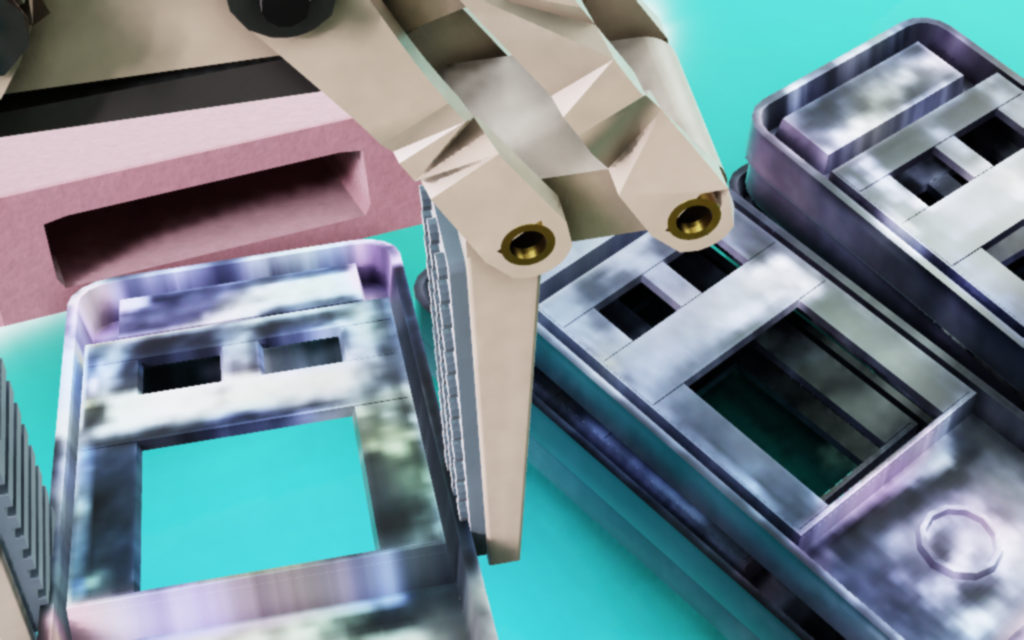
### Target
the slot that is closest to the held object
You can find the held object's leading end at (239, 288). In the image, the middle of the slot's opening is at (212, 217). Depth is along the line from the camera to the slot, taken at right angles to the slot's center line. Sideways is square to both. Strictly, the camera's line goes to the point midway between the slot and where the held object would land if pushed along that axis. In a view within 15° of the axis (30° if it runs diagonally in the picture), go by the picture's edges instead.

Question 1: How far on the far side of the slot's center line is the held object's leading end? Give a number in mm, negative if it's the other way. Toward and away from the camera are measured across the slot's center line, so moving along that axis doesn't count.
+9
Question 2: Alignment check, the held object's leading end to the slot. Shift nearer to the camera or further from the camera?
Nearer
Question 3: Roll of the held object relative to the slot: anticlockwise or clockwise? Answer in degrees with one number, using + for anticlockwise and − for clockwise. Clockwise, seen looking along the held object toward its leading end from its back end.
0
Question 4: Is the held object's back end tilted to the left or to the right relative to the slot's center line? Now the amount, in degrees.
11° left
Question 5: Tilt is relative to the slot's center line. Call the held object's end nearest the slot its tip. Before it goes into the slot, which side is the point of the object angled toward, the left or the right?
It's angled toward the right.
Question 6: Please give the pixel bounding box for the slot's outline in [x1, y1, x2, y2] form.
[42, 147, 372, 289]
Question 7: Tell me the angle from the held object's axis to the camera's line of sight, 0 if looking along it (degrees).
28
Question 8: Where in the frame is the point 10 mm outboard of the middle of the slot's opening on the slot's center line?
(225, 239)
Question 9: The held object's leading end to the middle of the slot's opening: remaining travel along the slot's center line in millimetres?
11 mm
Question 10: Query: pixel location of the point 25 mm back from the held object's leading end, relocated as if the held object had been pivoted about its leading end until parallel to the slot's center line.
(273, 352)
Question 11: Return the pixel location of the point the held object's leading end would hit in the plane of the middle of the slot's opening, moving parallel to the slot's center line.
(225, 262)
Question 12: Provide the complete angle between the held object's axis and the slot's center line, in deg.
11
